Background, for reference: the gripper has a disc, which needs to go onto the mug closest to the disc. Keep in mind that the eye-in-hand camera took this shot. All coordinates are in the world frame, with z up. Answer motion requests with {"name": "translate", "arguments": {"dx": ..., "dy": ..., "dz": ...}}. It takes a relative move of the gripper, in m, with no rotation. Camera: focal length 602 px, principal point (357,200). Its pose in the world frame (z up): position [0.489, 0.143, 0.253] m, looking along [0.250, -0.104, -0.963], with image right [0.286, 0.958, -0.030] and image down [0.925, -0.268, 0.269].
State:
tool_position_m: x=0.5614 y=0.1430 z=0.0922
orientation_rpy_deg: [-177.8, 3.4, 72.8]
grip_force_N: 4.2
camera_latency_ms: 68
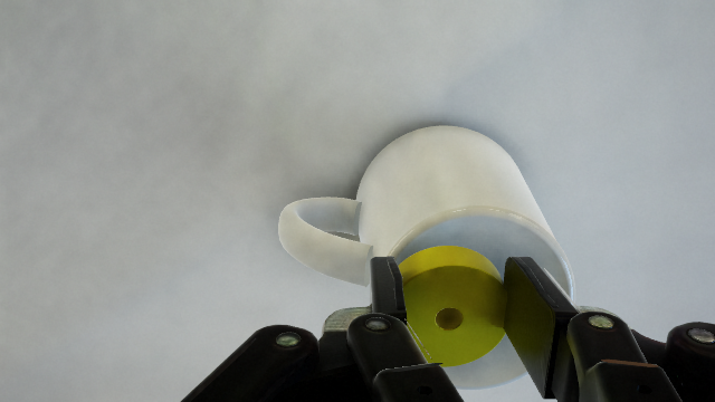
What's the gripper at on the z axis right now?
0.0922

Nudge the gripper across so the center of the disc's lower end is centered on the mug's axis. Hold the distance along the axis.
{"name": "translate", "arguments": {"dx": 0.0095, "dy": 0.0090, "dz": 0.0000}}

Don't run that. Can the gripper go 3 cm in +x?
{"name": "translate", "arguments": {"dx": 0.0300, "dy": 0.0000, "dz": 0.0000}}
